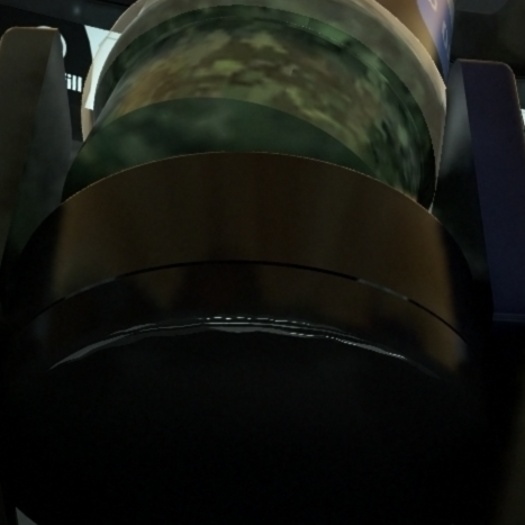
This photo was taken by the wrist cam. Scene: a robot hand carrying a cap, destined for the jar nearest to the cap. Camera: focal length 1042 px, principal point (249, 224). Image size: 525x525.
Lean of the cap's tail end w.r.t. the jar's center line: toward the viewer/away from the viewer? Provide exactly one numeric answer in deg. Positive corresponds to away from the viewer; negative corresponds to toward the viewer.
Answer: +5.5
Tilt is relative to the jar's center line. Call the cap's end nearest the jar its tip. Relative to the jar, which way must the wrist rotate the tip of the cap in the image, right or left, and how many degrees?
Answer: Right, 11.9 degrees
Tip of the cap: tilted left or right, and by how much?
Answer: Left by 11.9°
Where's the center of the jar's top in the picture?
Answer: (230, 248)
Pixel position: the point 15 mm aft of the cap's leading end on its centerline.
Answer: (240, 434)
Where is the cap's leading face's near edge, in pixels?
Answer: (302, 154)
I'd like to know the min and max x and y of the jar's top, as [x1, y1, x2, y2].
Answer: [60, 96, 410, 372]
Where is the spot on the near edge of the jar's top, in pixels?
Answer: (272, 106)
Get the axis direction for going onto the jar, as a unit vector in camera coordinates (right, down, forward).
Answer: [0.20, -0.62, 0.76]
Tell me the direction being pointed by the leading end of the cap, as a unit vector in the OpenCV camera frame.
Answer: [0.02, -0.74, 0.68]
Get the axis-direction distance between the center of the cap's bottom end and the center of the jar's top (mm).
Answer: 10 mm
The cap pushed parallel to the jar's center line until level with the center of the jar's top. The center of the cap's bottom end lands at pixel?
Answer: (260, 257)
